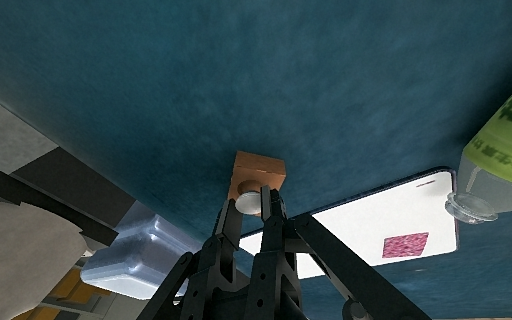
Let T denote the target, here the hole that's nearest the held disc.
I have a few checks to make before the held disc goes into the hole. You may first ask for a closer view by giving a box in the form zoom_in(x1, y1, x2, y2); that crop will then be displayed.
zoom_in(190, 150, 290, 250)
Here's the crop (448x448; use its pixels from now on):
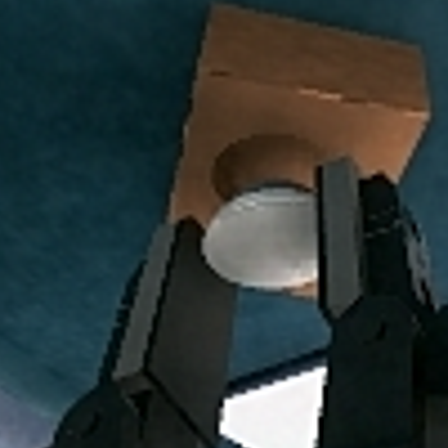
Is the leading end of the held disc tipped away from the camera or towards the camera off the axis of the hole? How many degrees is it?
1 degree towards
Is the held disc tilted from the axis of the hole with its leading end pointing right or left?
left
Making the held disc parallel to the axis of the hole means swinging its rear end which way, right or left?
left
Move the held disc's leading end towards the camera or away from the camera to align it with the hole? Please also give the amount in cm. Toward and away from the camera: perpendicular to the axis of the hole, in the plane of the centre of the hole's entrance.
0.82 cm away
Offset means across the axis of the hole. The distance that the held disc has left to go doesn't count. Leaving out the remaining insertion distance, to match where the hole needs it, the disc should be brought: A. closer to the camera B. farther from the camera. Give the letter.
B
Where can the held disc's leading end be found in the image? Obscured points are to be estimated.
(274, 210)
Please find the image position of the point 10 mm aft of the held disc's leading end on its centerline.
(277, 252)
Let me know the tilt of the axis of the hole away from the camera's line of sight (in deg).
49
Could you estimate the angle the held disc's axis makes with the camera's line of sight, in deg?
53
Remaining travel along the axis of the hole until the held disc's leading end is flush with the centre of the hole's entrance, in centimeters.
1.50 cm
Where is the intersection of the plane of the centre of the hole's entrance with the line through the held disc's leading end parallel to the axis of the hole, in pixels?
(278, 155)
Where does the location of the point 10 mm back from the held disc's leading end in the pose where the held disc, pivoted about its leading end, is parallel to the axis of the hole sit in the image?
(270, 251)
